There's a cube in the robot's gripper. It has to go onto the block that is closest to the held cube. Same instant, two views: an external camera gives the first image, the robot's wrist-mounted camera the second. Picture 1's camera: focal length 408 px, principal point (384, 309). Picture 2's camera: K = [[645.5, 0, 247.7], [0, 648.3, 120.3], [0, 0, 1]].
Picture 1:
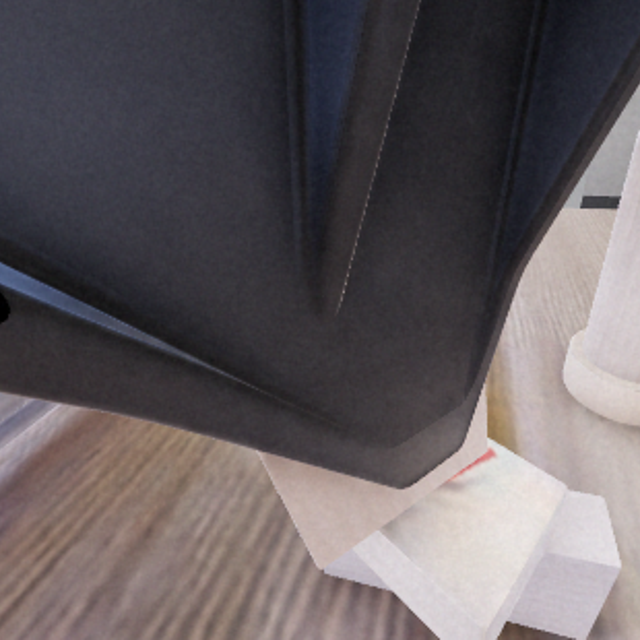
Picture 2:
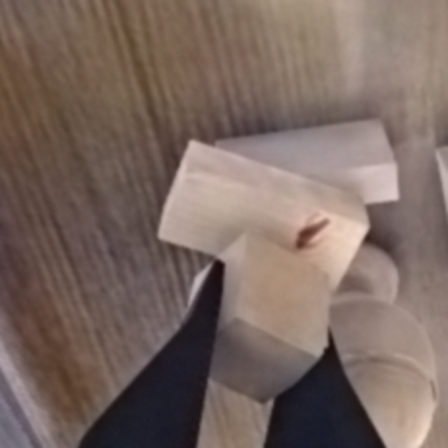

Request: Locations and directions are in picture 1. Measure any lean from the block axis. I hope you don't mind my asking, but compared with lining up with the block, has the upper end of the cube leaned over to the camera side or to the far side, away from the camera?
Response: Camera side

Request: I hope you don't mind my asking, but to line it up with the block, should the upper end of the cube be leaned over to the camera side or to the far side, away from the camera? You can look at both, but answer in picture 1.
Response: Far side

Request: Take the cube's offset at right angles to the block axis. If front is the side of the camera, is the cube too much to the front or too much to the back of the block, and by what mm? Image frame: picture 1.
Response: Too much to the front, 8 mm.

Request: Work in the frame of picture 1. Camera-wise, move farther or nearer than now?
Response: Farther

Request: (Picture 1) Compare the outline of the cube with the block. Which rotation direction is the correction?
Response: Counterclockwise

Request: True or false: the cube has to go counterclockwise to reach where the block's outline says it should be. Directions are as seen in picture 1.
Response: True.

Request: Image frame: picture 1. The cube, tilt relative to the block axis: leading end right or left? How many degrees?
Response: 9° right

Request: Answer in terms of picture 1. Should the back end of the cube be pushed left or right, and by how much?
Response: Right, 9°

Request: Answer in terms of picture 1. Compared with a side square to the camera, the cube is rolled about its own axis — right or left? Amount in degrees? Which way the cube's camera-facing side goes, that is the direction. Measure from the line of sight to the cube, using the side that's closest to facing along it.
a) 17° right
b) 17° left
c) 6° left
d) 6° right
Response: a
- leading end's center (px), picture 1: (359, 443)
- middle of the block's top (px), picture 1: (388, 441)
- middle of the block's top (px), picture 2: (264, 232)
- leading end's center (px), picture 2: (260, 275)
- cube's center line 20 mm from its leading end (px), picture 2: (252, 330)
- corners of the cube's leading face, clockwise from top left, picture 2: (244, 225), (329, 273), (275, 320), (194, 277)
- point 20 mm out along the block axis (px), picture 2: (265, 278)
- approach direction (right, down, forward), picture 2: [0.01, -0.48, 0.88]
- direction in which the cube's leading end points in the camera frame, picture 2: [0.13, -0.57, 0.81]
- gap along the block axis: 9 mm
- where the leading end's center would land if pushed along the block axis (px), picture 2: (260, 256)
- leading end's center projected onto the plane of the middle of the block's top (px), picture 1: (362, 477)

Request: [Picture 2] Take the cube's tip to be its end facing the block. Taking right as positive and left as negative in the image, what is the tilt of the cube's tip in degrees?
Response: 7°

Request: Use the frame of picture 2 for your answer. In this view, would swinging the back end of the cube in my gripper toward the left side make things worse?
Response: Yes
